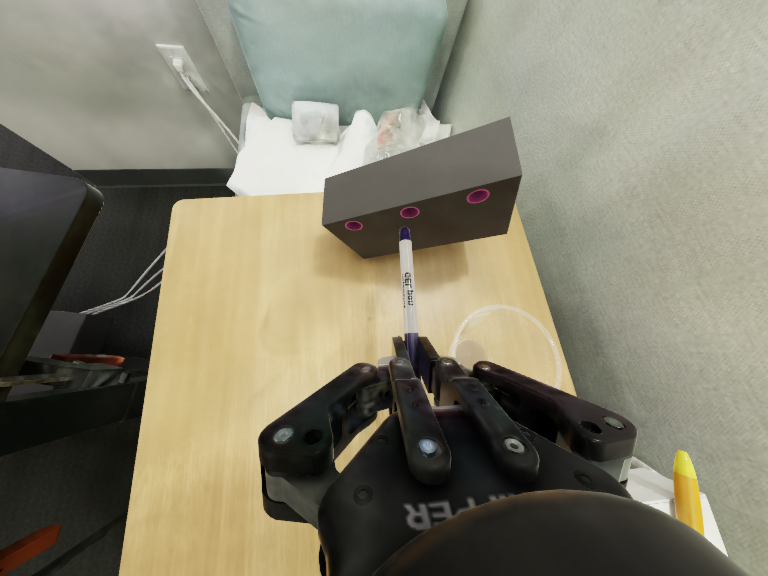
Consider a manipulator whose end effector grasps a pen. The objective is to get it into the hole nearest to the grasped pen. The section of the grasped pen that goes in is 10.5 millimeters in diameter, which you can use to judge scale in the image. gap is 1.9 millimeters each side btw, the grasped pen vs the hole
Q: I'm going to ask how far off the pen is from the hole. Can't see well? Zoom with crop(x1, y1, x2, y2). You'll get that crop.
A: crop(350, 170, 450, 270)
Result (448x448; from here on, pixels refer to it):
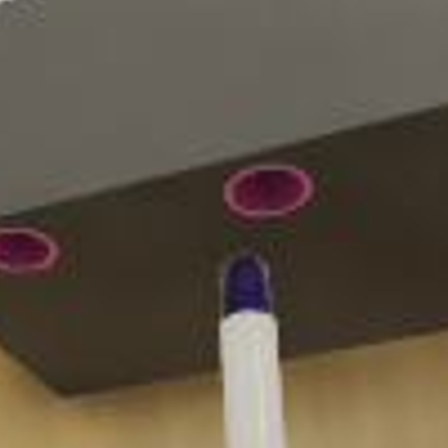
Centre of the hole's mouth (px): (267, 191)
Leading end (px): (243, 258)
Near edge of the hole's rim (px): (267, 169)
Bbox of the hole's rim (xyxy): [231, 169, 304, 212]
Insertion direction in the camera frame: [-0.01, -0.96, 0.27]
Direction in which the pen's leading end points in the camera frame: [-0.02, -0.95, 0.30]
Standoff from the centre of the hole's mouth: 14 mm
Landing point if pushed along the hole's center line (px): (240, 196)
